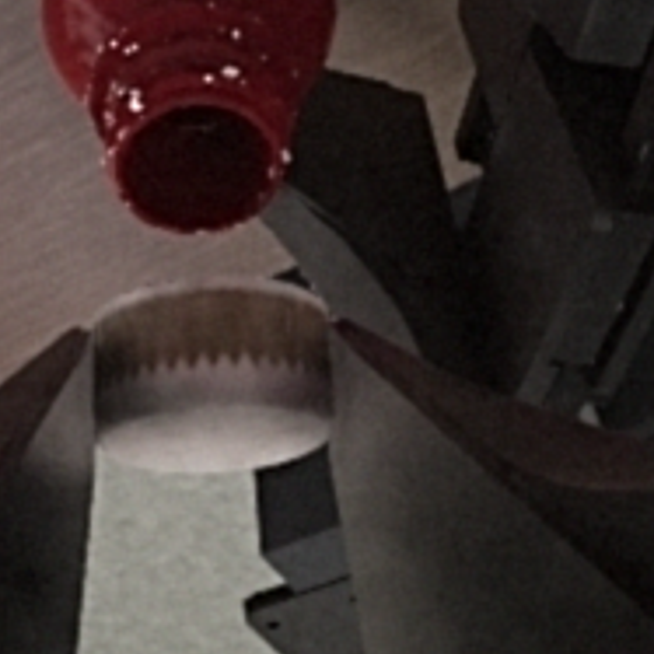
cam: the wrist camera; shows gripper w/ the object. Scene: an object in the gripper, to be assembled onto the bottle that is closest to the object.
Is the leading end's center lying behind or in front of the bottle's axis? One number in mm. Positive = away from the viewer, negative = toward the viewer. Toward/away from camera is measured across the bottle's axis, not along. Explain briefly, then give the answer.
Leading end at [209, 326], bottle at [198, 169]
Gap along the axis ≈ 27.3 mm
Pushed straight on, it lands at [202, 198]
Its miss has a component of 29.5 px away from the viewer
Scale that way ≈ 5.71 px/mm
Offset = 29.5 / 5.71 = 5.2 mm
=> 5.2

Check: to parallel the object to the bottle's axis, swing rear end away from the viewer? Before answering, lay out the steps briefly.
If it were straight, the object would be seen about 43° from end-on
It's seen about 67° from end-on
Its rear end leans 67 - 43 = 24° away from the viewer, so its leading end points toward the viewer
=> no
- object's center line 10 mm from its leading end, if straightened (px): [212, 383]
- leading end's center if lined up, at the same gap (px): [205, 295]
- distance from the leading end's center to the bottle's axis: 5.2 mm
